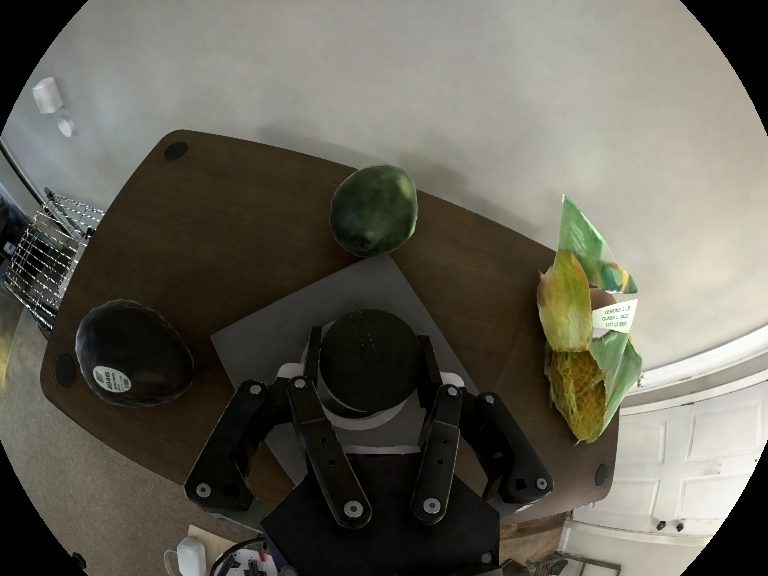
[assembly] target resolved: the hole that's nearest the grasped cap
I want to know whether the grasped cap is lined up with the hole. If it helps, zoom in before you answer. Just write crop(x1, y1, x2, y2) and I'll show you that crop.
crop(260, 260, 450, 450)
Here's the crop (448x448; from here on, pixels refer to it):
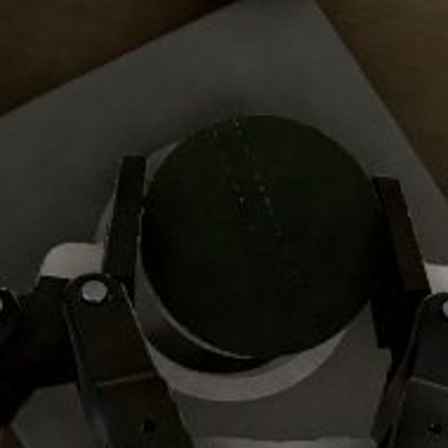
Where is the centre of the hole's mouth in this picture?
(231, 265)
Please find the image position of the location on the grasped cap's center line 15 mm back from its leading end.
(261, 237)
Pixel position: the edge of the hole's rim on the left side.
(116, 258)
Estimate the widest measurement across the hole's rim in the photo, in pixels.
225
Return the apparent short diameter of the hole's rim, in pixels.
218
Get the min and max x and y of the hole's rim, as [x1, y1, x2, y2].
[116, 155, 339, 378]
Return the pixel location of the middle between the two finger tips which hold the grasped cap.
(258, 186)
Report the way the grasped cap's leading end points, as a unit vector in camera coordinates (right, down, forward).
[-0.19, 0.42, 0.89]
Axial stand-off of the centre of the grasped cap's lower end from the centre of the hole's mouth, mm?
Unclear from nearly end-on: roughly 2 to 21 mm. A side view would settle it.
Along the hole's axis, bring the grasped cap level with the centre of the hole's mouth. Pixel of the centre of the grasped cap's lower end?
(247, 250)
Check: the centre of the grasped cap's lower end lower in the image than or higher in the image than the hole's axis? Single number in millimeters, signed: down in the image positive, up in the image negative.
-4.2
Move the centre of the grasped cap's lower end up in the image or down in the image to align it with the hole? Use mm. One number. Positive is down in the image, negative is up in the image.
+4.2
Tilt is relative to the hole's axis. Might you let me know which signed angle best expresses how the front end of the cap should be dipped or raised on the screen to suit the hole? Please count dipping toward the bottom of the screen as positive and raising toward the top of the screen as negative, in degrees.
-3°
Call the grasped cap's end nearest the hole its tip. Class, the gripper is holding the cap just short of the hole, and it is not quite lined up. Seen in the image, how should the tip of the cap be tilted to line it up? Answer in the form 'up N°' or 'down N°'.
up 3°
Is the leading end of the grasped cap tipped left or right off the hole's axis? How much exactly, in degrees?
5 degrees right
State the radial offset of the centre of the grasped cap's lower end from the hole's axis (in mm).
5.9
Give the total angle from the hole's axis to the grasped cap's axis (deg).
6
